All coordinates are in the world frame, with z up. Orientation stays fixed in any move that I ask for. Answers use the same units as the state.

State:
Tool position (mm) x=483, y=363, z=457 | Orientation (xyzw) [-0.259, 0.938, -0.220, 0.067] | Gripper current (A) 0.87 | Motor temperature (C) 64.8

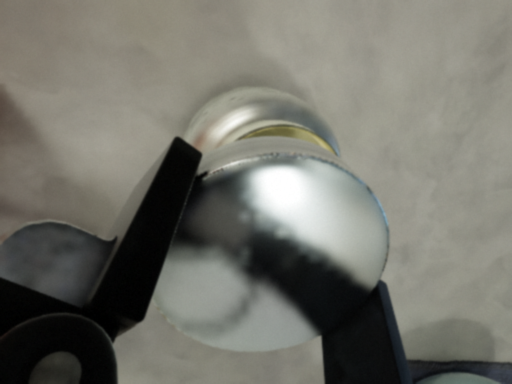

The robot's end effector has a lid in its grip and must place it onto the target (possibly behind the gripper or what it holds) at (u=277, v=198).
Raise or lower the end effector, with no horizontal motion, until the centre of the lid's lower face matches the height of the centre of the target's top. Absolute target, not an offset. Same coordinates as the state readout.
x=483, y=363, z=424
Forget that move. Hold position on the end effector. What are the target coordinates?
x=483, y=363, z=457
